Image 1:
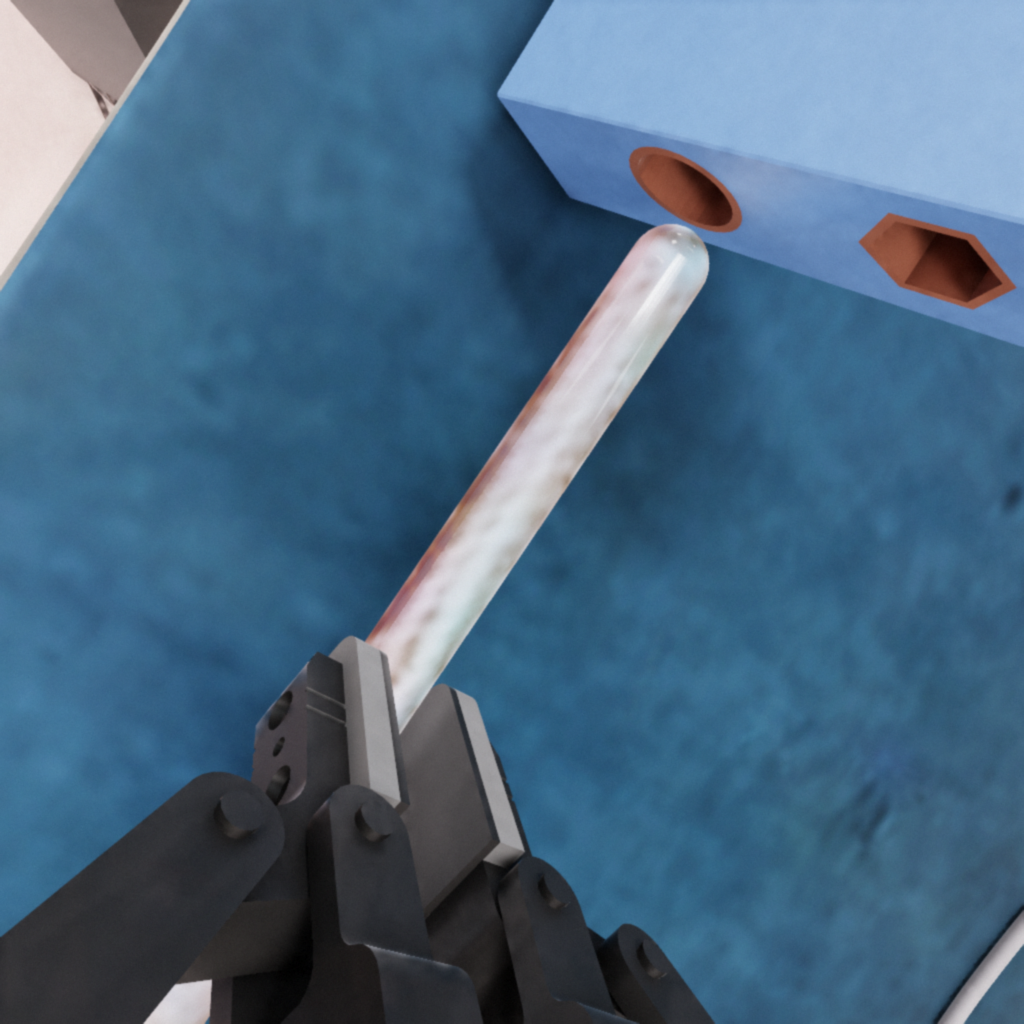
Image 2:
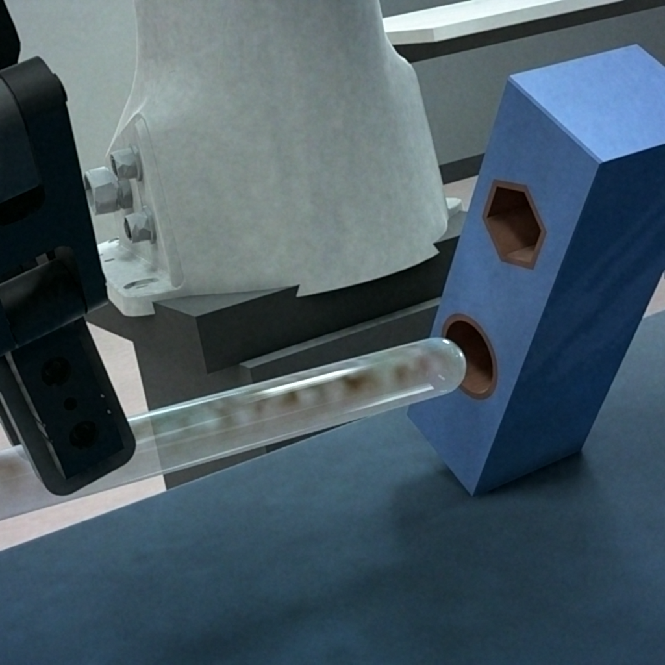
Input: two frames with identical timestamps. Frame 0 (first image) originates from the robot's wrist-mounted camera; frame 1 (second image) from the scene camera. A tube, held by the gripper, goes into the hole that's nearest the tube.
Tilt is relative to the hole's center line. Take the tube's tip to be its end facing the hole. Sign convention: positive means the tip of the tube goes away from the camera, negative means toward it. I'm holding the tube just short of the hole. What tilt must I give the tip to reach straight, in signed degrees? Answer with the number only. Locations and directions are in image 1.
-4.5
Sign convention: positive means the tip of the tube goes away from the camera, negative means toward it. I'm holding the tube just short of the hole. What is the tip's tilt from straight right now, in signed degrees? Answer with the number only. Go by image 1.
4.5
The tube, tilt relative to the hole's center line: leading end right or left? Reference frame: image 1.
right
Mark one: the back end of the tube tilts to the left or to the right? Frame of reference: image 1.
left
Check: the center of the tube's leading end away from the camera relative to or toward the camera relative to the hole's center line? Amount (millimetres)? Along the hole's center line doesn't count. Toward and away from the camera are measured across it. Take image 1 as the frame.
0 mm
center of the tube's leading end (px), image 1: (690, 234)
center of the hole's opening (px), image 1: (684, 191)
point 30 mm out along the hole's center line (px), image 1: (598, 326)
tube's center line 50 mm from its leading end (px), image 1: (543, 450)
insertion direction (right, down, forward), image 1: [0.54, -0.84, -0.06]
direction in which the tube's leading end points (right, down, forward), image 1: [0.56, -0.83, 0.02]
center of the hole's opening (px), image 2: (468, 356)
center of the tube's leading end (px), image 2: (460, 359)
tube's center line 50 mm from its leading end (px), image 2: (294, 405)
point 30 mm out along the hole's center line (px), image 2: (378, 390)
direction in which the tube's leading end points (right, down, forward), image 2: [0.87, -0.22, 0.44]
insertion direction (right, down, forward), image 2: [0.84, -0.29, 0.47]
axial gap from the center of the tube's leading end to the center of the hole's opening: 6 mm
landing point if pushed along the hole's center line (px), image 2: (478, 353)
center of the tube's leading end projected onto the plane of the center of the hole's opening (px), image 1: (707, 206)
